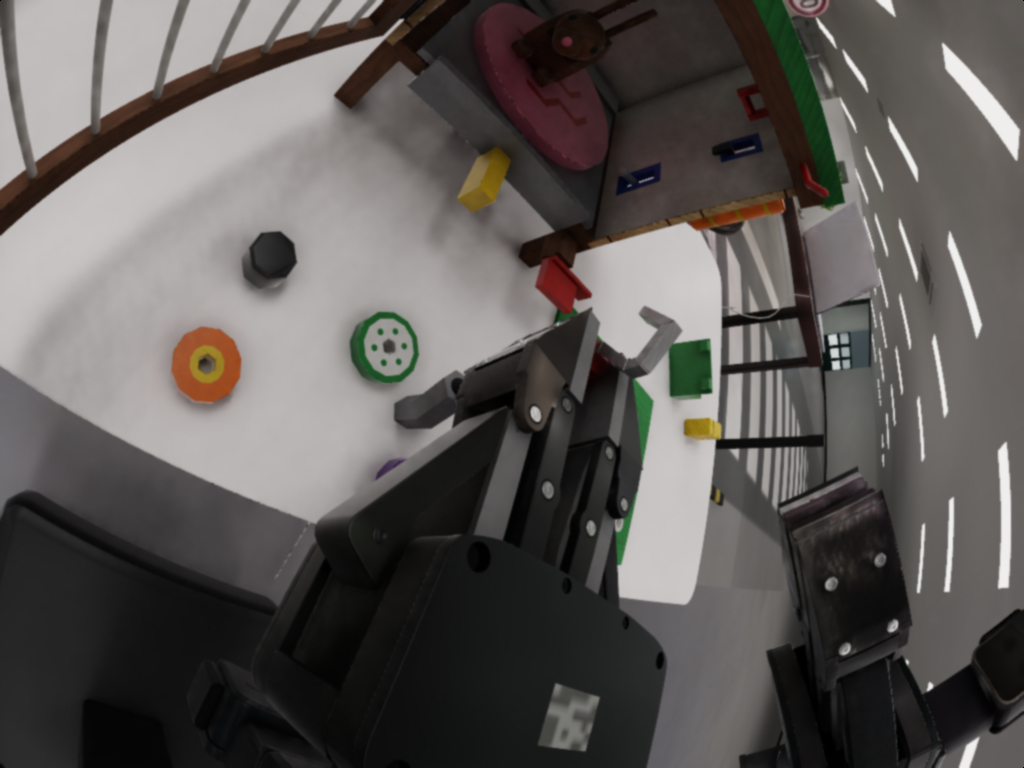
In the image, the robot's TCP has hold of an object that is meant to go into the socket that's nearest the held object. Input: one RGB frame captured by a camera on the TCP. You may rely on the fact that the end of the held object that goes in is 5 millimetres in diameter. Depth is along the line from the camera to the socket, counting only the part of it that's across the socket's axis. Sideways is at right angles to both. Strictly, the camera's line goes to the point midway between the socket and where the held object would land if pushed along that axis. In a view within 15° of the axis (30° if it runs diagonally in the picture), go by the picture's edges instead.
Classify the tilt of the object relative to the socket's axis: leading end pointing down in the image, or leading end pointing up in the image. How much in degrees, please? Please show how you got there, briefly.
Leading end at [457, 402]
50 mm back along its center line: [543, 372]
If it were straight, that would be at [536, 349]
The difference has a component of 23.0 px down in the image
At about 2.73 px/mm, that's 23.0 / 2.73 = 8.4 mm
Its tail end leans asin(8.4 / 50) = 10° that way, so its leading end points up in the image
Final answer: 10 degrees up
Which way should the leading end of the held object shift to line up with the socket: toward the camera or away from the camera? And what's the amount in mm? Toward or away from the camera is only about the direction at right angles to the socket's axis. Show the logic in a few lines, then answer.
Leading end at [457, 402], socket at [460, 388]
Gap along the axis ≈ 2.1 mm
Pushed straight in, it lands at [454, 404]
Its miss has a component of 14.2 px toward the camera
Scale that way ≈ 1.57 px/mm
Offset = 14.2 / 1.57 = 9.0 mm
Final answer: 9.0 mm away
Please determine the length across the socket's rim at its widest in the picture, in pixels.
23
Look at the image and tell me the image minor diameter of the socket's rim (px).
16
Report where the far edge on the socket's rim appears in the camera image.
[466, 383]
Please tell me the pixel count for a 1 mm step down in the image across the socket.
2.2
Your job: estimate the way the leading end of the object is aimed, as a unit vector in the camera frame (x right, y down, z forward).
[-0.71, 0.25, 0.66]
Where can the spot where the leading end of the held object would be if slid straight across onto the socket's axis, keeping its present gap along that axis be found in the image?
[463, 386]
